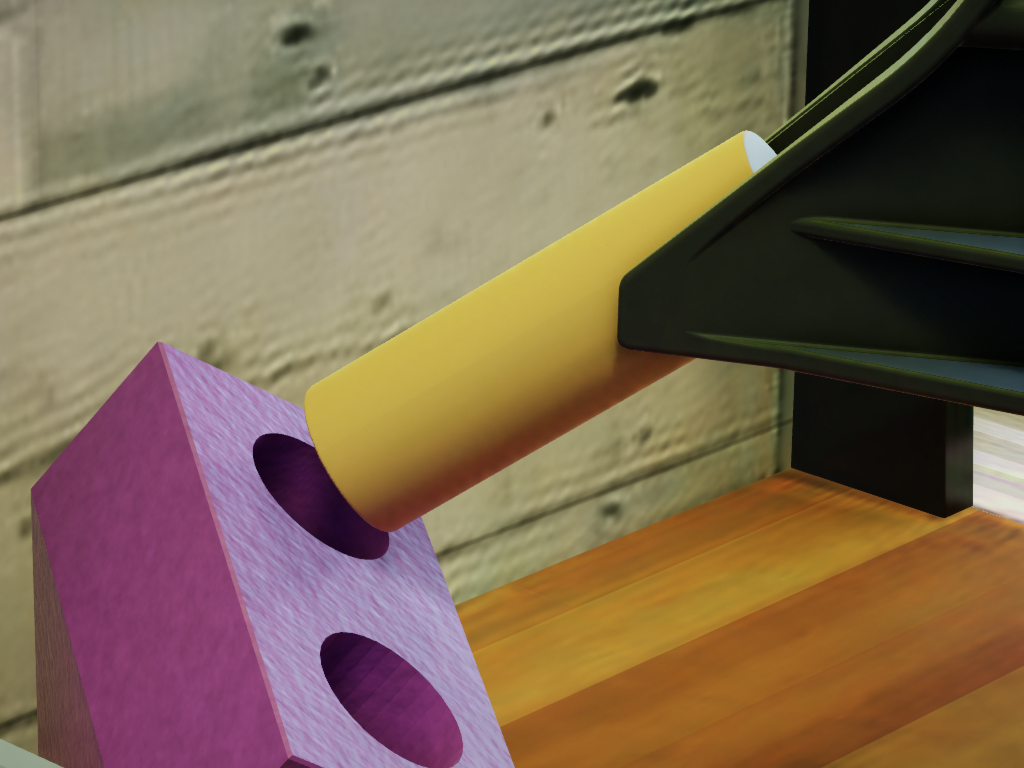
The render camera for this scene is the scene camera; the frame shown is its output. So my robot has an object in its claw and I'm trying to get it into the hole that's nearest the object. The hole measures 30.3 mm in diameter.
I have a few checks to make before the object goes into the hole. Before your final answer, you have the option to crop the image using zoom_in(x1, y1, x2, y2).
zoom_in(210, 200, 730, 720)
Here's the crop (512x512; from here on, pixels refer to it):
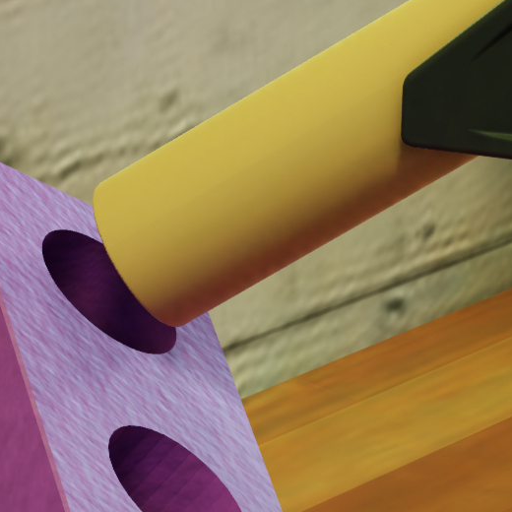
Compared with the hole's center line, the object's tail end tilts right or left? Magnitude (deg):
Right, 17 deg
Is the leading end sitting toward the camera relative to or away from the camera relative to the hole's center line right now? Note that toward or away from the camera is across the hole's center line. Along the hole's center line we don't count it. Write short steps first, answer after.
Leading end at (139, 255), hole at (109, 291)
Gap along the axis ≈ 9.7 mm
Pushed straight in, it lands at (105, 292)
Its miss has a component of 3.6 px toward the camera
Scale that way ≈ 2.33 px/mm
Offset = 3.6 / 2.33 = 1.5 mm
Answer: Toward
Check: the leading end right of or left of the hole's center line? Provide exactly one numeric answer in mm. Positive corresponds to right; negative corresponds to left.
-0.3
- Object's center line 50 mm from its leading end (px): (373, 119)
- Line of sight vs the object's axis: 70 deg
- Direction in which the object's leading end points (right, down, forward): [-0.83, 0.48, 0.29]
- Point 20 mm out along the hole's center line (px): (178, 214)
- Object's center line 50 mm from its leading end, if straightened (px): (316, 59)
